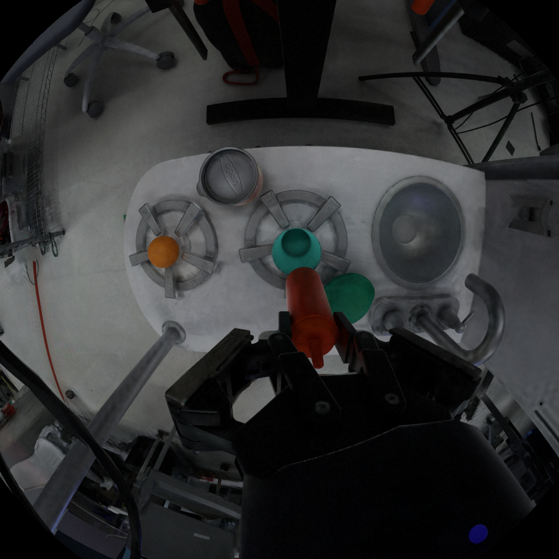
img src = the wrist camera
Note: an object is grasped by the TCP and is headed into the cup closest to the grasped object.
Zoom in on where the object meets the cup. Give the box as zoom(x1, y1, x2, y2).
zoom(190, 200, 360, 370)
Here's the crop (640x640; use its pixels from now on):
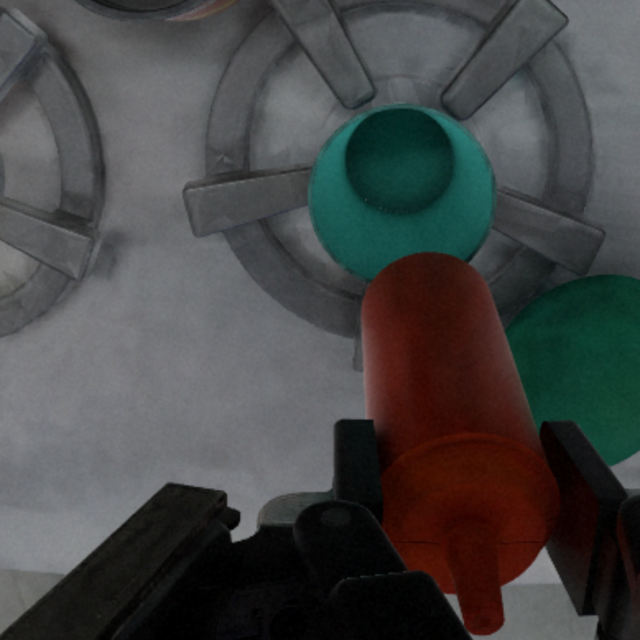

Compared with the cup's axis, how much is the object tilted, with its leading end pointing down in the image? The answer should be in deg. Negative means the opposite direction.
-7.0

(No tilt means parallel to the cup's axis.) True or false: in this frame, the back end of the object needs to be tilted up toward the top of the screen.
True

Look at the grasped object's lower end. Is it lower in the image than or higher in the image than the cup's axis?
Lower

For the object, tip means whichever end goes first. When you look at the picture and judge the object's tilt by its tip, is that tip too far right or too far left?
The tip is too far left.

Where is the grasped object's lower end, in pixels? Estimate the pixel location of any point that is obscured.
(427, 312)

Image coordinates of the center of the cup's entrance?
(402, 198)

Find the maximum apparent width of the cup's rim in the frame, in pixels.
181 px

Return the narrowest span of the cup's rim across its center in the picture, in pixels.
175 px

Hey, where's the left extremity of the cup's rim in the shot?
(311, 197)

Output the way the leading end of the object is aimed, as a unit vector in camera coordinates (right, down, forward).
[0.01, -0.42, 0.91]

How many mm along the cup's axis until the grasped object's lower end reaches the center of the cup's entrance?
Hard to tell when looking along the axis: about 0 to 13 mm. A look from the side would settle it.

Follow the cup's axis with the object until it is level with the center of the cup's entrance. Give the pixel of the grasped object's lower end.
(427, 309)
